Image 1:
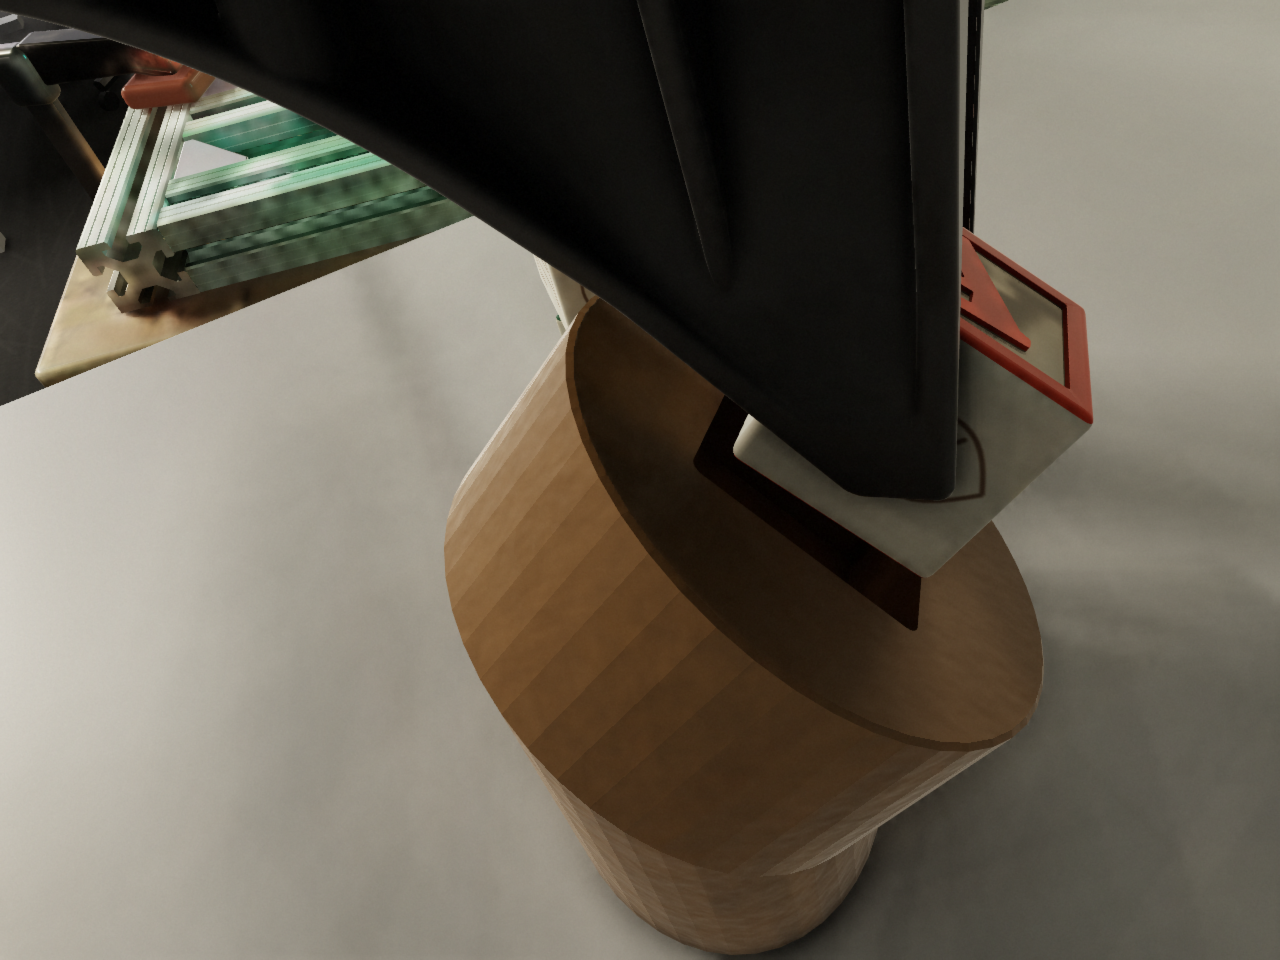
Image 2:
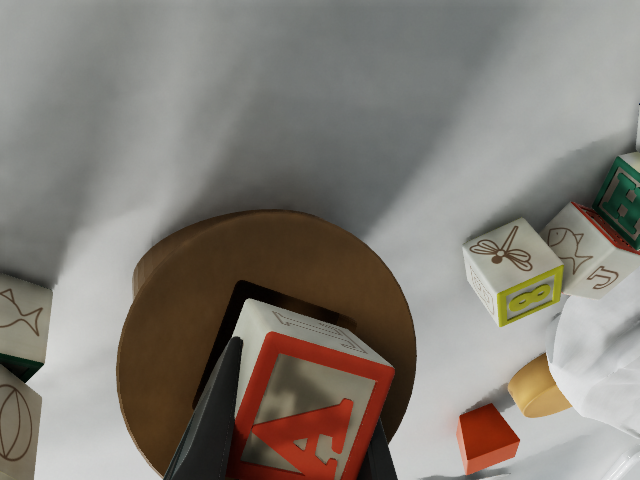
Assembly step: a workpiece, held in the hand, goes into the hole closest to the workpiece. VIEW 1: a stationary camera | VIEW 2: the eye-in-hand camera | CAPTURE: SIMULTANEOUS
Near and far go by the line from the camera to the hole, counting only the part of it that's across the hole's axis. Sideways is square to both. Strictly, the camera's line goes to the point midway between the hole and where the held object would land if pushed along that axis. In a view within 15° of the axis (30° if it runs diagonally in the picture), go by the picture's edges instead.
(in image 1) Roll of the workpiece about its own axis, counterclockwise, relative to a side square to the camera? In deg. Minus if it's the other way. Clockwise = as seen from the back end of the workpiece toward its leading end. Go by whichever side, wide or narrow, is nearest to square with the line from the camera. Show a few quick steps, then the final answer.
Across its leading end, its midline runs from (752, 397) to (936, 517)
Square to the camera, that would run from (761, 386) to (931, 531)
So it's rolled about 14° counterclockwise
=> 14

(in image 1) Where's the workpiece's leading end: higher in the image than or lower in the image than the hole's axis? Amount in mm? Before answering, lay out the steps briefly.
Leading end at (845, 458), hole at (823, 481)
Gap along the axis ≈ 4.8 mm
Pushed straight in, it lands at (822, 480)
Its miss has a component of 0.8 px up in the image
Scale that way ≈ 7.21 px/mm
Offset = 0.8 / 7.21 = 0.1 mm
=> higher, 0.1 mm

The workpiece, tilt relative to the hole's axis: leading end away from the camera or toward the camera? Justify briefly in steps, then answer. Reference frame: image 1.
Leading end at (845, 458)
30 mm back along its center line: (990, 294)
If it were straight, that would be at (1006, 297)
The difference has a component of 6.5 px toward the camera
At about 2.04 px/mm, that's 6.5 / 2.04 = 3.2 mm
Its back end leans asin(3.2 / 30) = 6° that way, so its leading end points away from the camera
=> away

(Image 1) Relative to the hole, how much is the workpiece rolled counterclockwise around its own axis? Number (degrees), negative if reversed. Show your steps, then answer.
Across its leading end, its midline runs from (752, 397) to (936, 517)
Matched to the hole, that would run from (753, 397) to (936, 518)
So it's rolled about 0°
=> 0

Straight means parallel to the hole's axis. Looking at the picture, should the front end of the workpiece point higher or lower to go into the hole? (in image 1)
higher

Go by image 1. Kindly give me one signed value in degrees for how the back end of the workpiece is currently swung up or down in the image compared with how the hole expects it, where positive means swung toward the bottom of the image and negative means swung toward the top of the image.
-3°
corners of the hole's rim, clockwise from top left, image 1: (743, 352), (927, 493), (918, 636), (690, 465)
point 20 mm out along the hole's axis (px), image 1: (922, 382)
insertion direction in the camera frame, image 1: [-0.54, 0.64, 0.55]
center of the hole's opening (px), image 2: (277, 363)
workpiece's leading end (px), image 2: (279, 367)
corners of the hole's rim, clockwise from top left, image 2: (237, 278), (359, 319), (316, 444), (189, 410)
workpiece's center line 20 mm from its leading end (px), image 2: (299, 398)
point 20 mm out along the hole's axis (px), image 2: (291, 384)
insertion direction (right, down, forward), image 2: [-0.24, 0.01, 0.97]
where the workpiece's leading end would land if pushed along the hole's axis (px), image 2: (277, 363)
